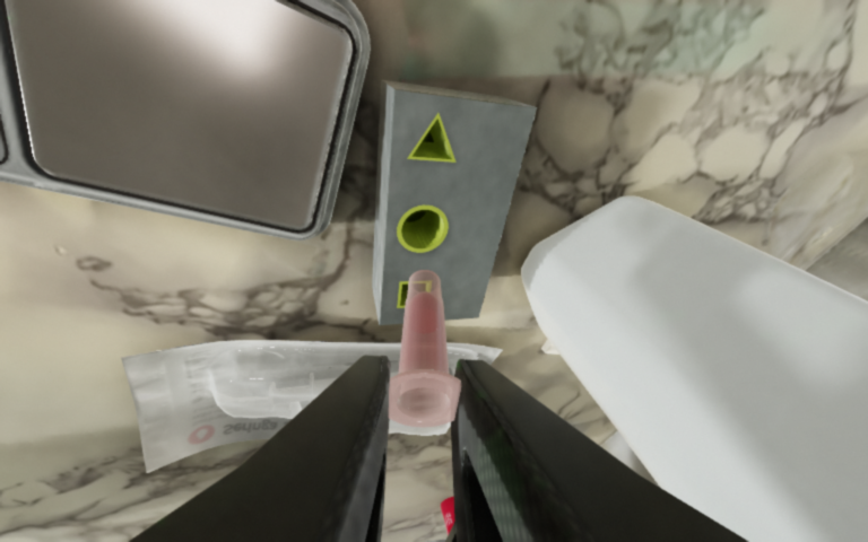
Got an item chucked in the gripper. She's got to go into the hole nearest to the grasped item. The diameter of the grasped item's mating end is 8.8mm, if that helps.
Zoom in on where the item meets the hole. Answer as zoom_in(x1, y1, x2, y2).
zoom_in(290, 180, 560, 450)
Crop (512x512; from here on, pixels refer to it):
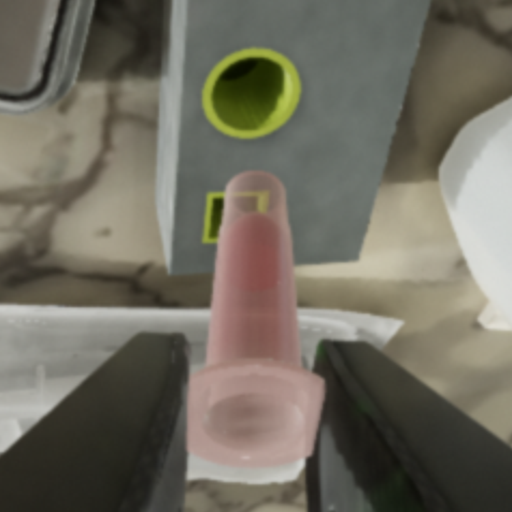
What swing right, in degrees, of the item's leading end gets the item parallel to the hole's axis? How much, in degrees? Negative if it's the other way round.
-13
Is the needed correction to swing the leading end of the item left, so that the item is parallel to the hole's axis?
Yes
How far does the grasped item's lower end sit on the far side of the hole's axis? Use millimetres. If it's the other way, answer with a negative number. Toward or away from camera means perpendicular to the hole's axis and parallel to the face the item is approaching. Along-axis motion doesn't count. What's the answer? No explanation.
2
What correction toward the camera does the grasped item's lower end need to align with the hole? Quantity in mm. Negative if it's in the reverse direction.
2
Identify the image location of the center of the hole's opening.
[252, 95]
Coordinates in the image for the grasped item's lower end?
[255, 194]
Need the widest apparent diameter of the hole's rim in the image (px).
82 px
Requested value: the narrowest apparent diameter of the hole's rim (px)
71 px
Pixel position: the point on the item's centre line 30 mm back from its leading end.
[253, 397]
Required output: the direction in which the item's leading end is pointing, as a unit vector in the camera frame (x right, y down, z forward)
[-0.02, -0.58, 0.81]
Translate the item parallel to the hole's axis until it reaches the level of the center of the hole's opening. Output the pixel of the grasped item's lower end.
[225, 120]
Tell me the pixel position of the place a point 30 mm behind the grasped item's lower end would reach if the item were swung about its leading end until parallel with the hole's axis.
[332, 385]
